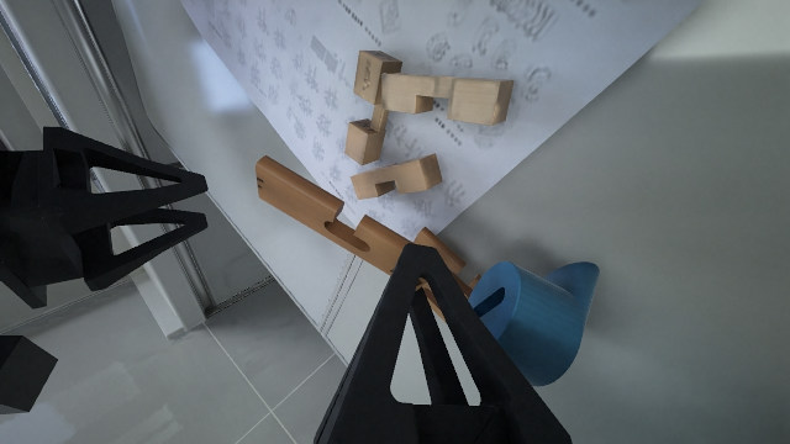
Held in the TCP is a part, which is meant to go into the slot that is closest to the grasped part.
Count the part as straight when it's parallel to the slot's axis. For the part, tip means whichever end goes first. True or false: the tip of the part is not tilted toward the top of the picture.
True
